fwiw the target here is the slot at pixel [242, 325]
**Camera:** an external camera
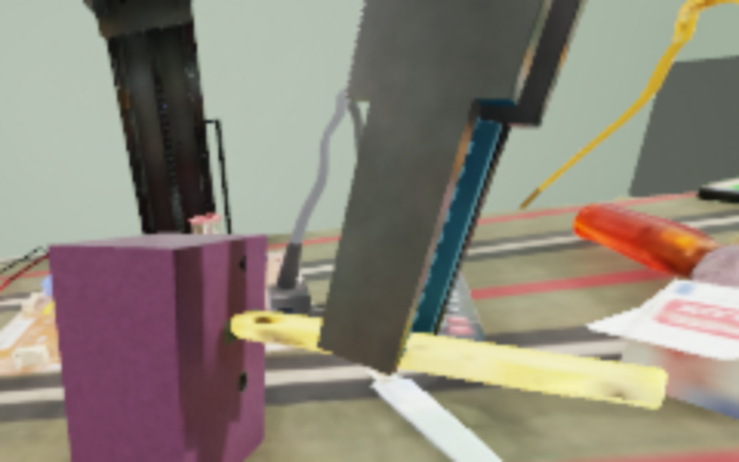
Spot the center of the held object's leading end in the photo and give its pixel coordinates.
[236, 321]
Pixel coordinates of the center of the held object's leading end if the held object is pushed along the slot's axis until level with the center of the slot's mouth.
[232, 320]
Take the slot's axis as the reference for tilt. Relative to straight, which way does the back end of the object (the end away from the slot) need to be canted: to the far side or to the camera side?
Far side
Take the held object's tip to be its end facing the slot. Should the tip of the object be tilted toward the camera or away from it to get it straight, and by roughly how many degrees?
Toward the camera, 7°
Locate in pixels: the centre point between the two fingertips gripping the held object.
[379, 341]
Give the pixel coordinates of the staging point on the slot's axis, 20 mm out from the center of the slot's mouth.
[306, 332]
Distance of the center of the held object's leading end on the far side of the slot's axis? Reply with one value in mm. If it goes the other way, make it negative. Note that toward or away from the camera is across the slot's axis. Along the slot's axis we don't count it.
-7.7
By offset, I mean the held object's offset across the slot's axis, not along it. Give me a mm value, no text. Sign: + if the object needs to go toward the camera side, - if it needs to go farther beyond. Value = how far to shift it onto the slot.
-7.7
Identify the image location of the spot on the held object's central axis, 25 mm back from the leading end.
[316, 334]
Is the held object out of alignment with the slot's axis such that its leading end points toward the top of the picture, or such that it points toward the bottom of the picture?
Up
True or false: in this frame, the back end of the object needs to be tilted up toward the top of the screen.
True
